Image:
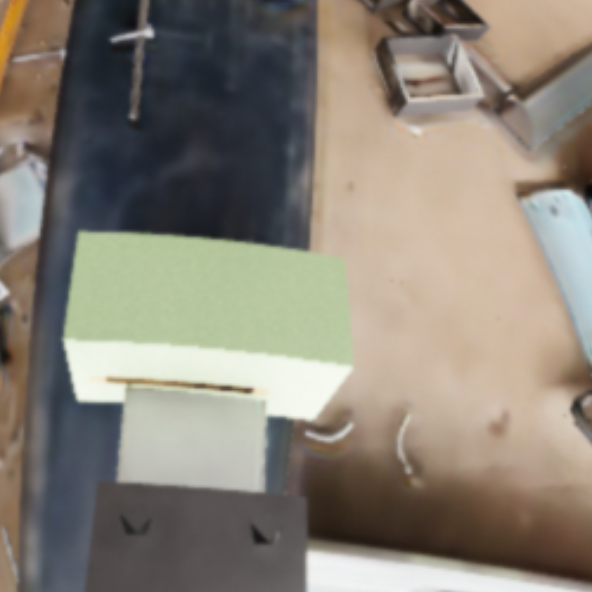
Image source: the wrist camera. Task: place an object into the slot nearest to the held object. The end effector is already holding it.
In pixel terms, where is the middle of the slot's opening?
(179, 384)
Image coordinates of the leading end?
(196, 391)
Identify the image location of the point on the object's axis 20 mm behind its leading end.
(192, 457)
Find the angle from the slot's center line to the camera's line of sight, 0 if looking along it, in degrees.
64°
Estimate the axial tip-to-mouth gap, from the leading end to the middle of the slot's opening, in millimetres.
1.1 mm
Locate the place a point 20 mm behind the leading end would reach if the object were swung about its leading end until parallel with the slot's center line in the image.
(193, 456)
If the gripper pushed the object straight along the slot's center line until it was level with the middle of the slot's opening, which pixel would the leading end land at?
(196, 387)
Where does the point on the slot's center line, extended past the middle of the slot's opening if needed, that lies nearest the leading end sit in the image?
(179, 387)
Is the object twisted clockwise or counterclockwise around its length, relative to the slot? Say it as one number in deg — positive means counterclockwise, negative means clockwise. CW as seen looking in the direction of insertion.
3
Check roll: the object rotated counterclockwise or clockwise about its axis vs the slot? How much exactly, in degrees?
counterclockwise, 3°
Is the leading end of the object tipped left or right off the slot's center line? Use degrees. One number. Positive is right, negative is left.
0
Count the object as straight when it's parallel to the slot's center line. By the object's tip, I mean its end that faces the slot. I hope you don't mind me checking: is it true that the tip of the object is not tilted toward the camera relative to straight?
No
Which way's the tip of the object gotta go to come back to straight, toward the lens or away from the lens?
Away
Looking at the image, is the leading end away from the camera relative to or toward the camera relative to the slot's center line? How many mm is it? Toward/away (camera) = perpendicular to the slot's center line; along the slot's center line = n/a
away, 1.7 mm
